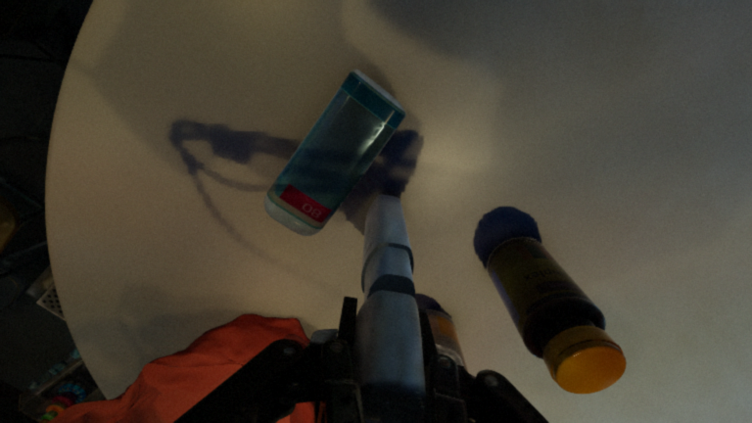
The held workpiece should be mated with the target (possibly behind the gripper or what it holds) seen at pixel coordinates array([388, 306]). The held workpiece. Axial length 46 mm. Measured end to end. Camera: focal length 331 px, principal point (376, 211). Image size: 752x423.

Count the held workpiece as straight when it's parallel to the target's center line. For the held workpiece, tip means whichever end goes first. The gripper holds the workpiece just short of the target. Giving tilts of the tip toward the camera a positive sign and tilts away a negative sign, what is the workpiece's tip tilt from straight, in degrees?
+5°

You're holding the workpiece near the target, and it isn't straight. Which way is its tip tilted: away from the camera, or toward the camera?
toward

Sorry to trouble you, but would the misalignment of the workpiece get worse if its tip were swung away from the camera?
No

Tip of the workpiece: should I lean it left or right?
Left.

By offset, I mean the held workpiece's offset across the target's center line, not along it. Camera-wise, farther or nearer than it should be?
Farther

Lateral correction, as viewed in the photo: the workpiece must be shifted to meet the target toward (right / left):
Right
